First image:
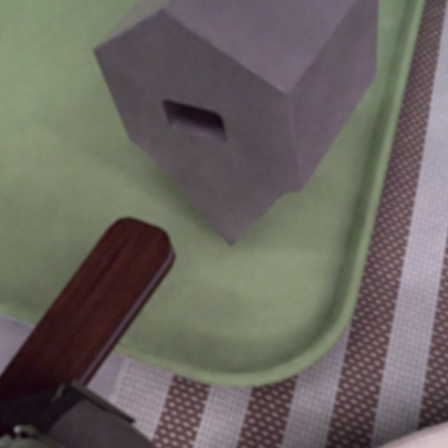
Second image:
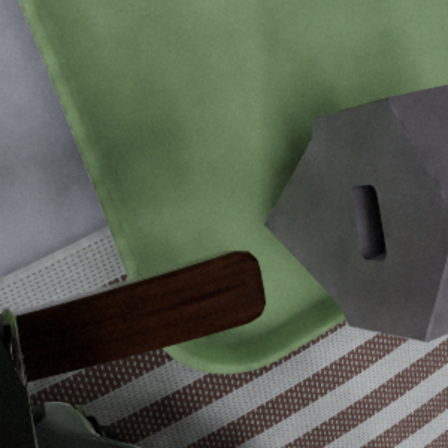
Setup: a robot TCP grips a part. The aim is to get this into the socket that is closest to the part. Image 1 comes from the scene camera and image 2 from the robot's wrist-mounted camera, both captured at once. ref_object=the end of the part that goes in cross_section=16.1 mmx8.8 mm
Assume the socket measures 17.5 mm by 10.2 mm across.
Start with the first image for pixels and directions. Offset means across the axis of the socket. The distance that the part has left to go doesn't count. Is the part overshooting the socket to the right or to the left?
right
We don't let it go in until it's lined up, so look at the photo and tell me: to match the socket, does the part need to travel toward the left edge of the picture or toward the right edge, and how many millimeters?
Toward the left edge, 7.6 mm
